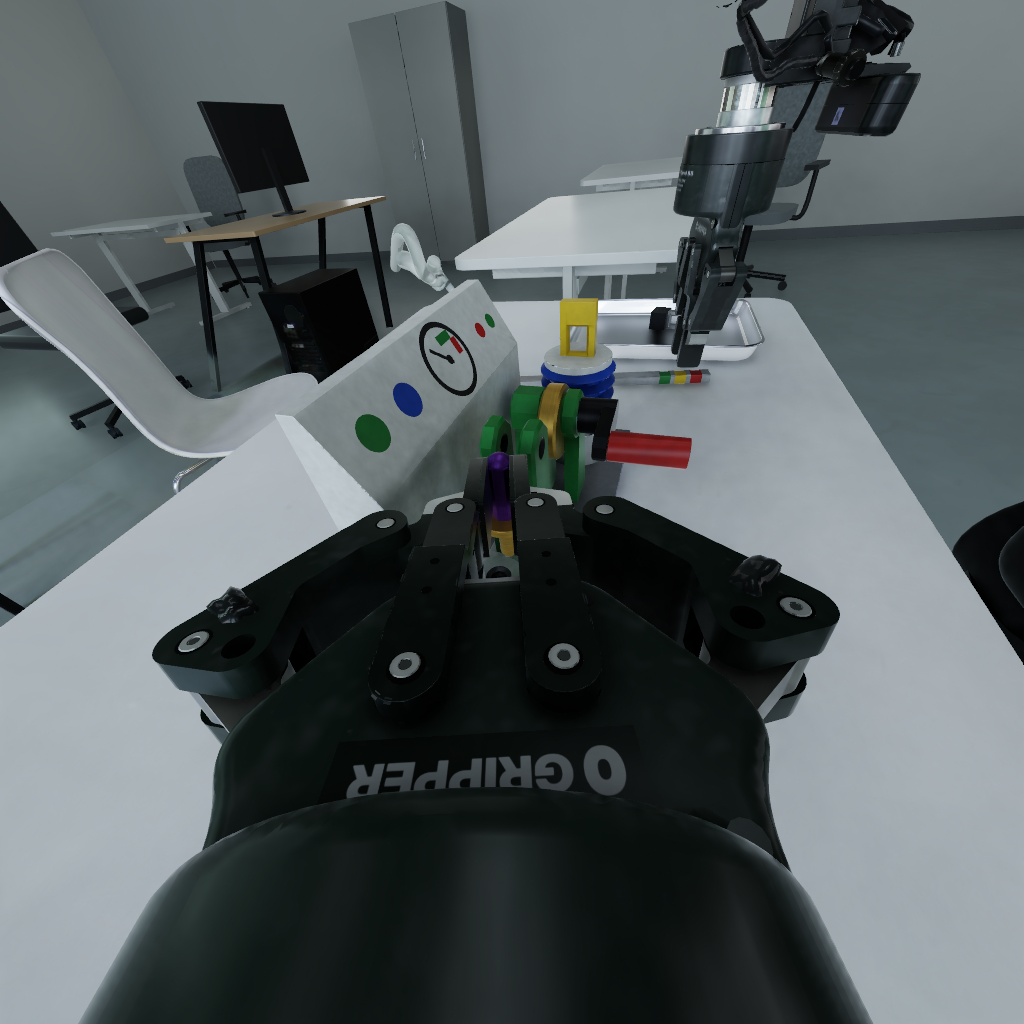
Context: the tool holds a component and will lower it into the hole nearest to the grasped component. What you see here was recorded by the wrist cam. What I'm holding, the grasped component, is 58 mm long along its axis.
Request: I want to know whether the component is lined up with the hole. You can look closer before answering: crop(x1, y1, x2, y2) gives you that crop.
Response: crop(460, 490, 580, 610)
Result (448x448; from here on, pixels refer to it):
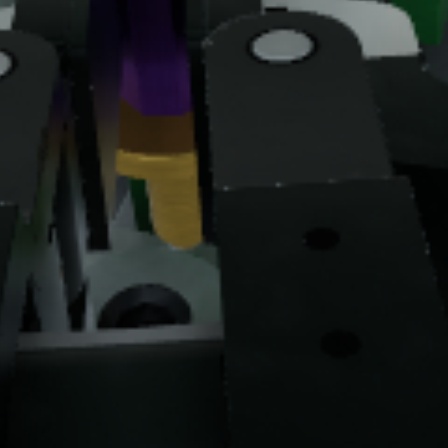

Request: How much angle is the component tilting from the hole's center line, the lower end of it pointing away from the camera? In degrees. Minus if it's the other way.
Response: 2

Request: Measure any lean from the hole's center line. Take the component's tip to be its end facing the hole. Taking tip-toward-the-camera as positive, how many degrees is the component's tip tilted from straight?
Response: -2 degrees

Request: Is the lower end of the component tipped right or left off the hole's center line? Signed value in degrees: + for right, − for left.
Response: -1

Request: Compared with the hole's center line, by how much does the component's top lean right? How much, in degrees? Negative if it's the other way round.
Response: 1

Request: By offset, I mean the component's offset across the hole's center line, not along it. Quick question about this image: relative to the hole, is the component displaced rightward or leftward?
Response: It's displaced rightward.

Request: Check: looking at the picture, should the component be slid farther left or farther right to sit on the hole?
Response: Farther left

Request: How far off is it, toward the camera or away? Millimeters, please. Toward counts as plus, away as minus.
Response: -3.7 mm

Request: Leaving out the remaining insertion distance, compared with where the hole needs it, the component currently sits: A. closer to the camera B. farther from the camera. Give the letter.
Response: B
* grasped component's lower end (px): (185, 234)
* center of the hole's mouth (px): (144, 321)
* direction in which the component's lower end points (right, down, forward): [0.07, 0.71, 0.70]
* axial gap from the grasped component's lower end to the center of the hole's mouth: 11.4 mm
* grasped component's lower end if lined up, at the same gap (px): (134, 265)
